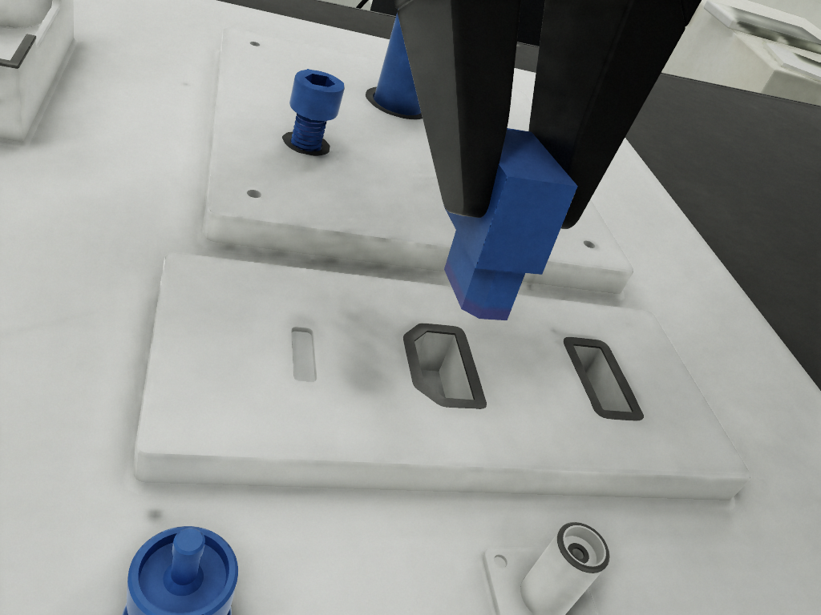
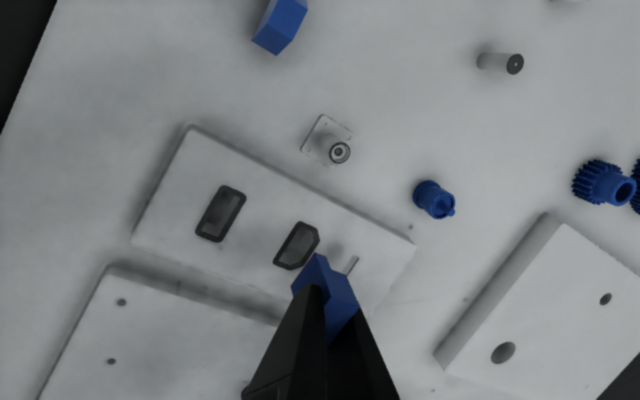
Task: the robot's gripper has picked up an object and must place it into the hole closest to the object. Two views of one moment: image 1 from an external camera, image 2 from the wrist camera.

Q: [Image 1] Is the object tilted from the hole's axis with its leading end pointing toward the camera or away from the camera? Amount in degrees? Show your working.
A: Leading end at [472, 290]
20 mm back along its center line: [506, 192]
If it were straight, that would be at [512, 198]
The difference has a component of 4.3 px away from the camera
At about 2.75 px/mm, that's 4.3 / 2.75 = 1.6 mm
Its rear end leans asin(1.6 / 20) = 5° that way, so its leading end points toward the camera
Answer: Toward, 5 degrees

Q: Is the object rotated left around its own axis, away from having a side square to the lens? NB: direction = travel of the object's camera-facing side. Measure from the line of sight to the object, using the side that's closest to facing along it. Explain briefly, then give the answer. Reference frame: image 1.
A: Across its leading end, its midline runs from [452, 288] to [492, 292]
Square to the camera, that would run from [451, 283] to [493, 297]
So it's rolled about 26° right
Answer: No

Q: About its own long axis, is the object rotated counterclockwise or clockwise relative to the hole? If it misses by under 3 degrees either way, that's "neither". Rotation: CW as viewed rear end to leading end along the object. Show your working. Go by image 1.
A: Across its leading end, its midline runs from [452, 288] to [492, 292]
Matched to the hole, that would run from [452, 288] to [492, 292]
So it's rolled about 0°
Answer: neither

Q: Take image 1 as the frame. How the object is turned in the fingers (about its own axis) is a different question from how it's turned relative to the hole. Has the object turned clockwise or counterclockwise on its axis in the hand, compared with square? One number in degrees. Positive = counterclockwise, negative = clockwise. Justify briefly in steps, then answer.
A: Across its leading end, its midline runs from [452, 288] to [492, 292]
Square in the fingers, that would run from [452, 288] to [492, 292]
So it's rolled about 0°
Answer: 0

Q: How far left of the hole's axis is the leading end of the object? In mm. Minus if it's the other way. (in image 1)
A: 0.2

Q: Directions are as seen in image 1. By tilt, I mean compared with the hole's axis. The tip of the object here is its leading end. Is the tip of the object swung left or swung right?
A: It's swung right.

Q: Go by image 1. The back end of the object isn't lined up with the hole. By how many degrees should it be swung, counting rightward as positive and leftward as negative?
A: +4°

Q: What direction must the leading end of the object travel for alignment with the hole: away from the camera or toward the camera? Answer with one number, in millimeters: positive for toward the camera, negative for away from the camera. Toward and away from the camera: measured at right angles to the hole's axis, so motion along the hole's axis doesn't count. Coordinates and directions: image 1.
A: -0.4

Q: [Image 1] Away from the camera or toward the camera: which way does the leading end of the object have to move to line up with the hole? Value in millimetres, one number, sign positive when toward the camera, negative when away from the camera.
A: -0.4
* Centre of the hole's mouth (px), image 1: [442, 363]
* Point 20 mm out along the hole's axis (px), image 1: [475, 286]
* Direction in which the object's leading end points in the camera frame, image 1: [-0.23, 0.81, 0.54]
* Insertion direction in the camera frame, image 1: [-0.28, 0.74, 0.61]
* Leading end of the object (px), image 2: [310, 272]
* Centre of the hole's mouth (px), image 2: [298, 247]
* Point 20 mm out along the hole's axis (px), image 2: [309, 273]
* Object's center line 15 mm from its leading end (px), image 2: [319, 299]
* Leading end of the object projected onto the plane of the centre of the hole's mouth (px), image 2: [299, 247]
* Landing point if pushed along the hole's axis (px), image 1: [440, 363]

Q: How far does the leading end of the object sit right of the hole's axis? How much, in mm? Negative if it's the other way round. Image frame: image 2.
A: 0.4

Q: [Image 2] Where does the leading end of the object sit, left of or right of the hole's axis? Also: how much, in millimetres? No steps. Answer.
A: Right, 0.4 mm
